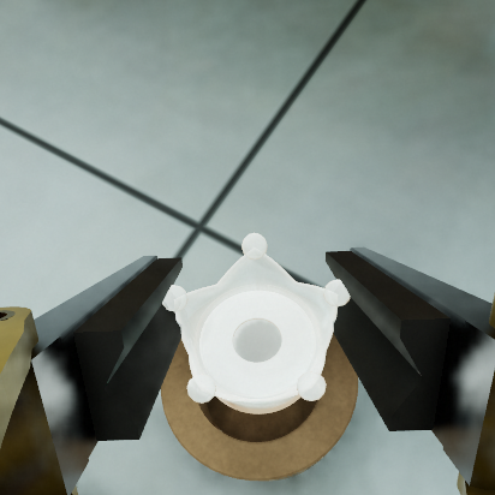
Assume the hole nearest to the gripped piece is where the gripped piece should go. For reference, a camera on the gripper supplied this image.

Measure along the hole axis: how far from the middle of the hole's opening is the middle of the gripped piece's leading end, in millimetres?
Can't tell exactly when looking along the axis: probably 0 to 13 mm. A look from the side would help.

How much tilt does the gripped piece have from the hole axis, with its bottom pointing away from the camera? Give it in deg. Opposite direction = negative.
-4

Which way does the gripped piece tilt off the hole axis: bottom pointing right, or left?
Left

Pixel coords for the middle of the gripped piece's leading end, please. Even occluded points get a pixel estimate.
(258, 357)

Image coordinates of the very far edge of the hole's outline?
(237, 321)

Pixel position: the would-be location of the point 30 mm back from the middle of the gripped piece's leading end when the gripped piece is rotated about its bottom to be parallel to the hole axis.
(248, 326)

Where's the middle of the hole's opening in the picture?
(256, 377)

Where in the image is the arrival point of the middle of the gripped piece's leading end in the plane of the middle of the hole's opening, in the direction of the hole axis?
(261, 365)

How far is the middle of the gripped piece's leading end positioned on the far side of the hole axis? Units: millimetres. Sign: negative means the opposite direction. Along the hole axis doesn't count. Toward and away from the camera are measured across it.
4

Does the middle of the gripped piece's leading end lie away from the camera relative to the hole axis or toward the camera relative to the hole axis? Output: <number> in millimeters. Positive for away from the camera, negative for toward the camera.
4

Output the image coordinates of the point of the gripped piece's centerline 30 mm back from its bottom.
(255, 317)

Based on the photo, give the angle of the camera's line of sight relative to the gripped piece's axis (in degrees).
21°
